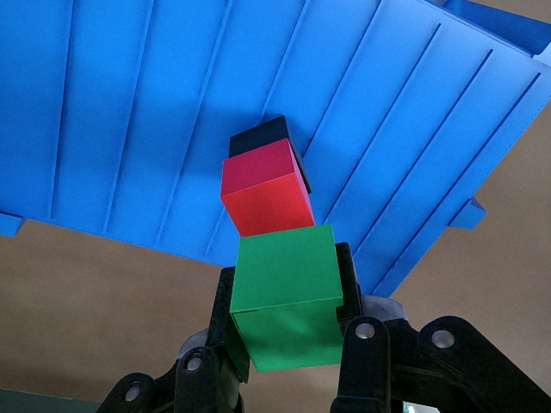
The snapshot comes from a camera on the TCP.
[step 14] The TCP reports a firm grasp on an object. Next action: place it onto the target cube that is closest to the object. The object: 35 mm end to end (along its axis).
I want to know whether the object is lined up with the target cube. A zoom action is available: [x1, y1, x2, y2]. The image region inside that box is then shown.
[130, 80, 410, 360]
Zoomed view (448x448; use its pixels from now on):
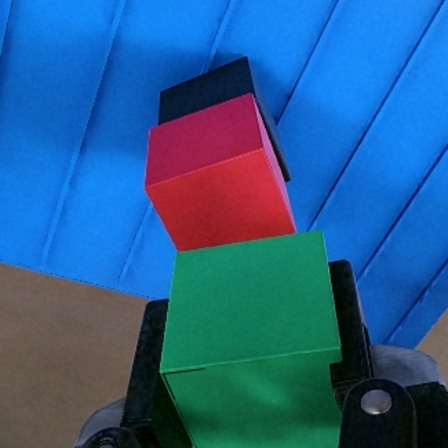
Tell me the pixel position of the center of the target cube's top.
(224, 216)
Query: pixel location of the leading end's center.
(261, 292)
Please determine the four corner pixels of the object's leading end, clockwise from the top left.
(175, 251), (322, 228), (340, 329), (210, 347)
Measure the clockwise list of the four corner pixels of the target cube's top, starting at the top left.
(142, 188), (263, 146), (300, 242), (190, 276)
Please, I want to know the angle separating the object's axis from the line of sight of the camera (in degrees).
45°
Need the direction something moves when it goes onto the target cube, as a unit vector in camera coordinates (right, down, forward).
[-0.07, -0.57, 0.82]
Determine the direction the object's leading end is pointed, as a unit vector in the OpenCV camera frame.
[0.02, -0.60, 0.80]
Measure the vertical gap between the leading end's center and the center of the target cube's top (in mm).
30.7 mm
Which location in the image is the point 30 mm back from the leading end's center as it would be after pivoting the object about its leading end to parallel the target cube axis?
(276, 390)
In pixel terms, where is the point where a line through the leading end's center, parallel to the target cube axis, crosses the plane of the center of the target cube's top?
(250, 219)
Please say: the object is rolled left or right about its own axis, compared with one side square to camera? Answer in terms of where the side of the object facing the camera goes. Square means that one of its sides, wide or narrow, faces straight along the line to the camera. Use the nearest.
left
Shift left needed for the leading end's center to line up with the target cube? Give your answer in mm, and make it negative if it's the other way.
7.4
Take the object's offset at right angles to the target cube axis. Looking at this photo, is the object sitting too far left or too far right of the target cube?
It's sitting too far right.
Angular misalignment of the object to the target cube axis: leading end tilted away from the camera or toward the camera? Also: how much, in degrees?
toward, 1°
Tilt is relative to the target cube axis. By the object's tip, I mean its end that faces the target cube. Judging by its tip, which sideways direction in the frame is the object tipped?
Right
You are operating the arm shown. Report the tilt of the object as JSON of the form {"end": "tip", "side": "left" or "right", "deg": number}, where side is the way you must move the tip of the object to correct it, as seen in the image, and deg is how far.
{"end": "tip", "side": "left", "deg": 5}
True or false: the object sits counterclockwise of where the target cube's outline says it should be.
False.
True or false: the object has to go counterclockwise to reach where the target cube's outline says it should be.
True.
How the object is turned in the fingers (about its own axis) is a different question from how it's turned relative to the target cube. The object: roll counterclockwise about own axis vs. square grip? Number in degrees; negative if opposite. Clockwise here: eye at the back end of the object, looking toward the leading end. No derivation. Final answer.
-7
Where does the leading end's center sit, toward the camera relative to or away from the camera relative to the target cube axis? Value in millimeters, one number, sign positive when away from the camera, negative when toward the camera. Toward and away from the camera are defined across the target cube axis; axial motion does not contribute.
2.5
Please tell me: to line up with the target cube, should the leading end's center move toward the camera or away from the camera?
toward
